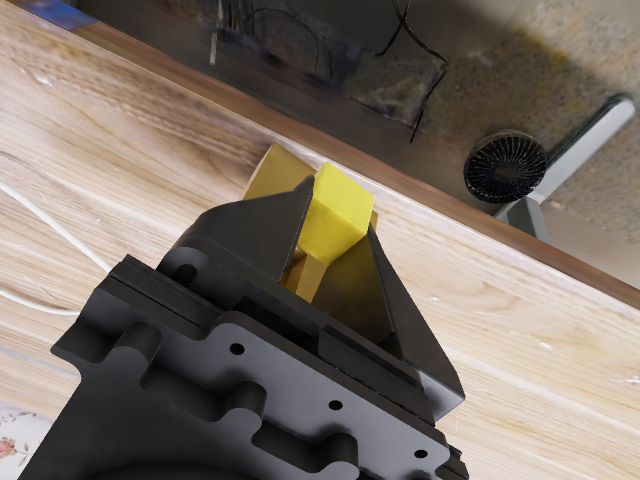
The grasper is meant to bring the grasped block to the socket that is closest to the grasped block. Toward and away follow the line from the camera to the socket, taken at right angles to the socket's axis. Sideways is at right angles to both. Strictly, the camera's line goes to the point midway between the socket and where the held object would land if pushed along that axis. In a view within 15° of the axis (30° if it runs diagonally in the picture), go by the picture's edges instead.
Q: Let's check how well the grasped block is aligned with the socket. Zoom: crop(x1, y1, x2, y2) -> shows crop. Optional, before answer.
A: crop(210, 160, 370, 320)
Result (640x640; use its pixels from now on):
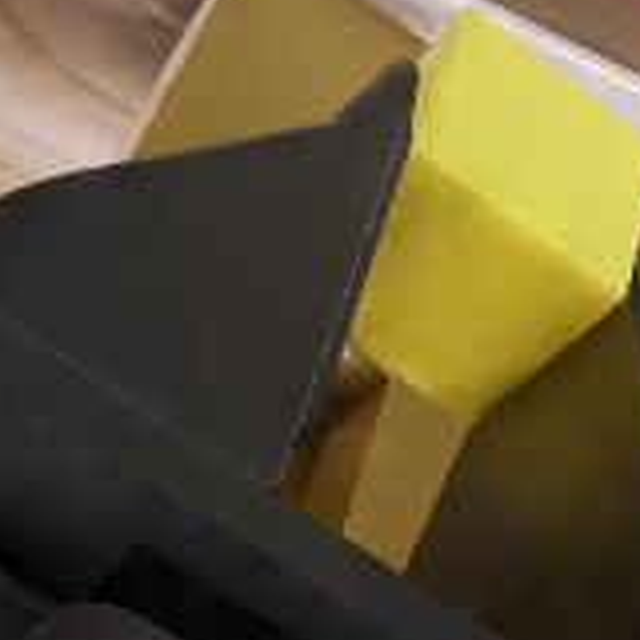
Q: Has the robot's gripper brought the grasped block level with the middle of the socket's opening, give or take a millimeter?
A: no
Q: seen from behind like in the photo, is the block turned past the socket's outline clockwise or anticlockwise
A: clockwise
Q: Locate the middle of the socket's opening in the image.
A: (266, 400)
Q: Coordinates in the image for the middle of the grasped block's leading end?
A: (403, 285)
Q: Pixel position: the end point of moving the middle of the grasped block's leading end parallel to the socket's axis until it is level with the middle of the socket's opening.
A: (293, 393)
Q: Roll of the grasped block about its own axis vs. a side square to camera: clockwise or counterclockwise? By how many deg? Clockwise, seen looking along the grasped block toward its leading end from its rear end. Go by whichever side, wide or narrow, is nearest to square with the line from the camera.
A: counterclockwise, 16°
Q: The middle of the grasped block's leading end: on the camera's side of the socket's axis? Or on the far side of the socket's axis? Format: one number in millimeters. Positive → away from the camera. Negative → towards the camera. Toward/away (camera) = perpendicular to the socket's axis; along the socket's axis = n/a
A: 4
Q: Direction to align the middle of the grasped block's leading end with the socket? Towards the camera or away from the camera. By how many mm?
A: towards, 4 mm
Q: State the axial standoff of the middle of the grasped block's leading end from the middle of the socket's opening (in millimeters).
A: 22 mm
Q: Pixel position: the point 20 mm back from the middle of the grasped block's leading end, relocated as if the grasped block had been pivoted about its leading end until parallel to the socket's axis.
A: (520, 170)
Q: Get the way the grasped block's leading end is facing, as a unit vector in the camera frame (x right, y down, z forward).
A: [-0.56, 0.53, 0.64]
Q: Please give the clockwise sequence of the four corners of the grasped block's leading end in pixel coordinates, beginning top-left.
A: (339, 149), (519, 278), (472, 432), (268, 294)
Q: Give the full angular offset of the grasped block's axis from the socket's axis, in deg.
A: 1°
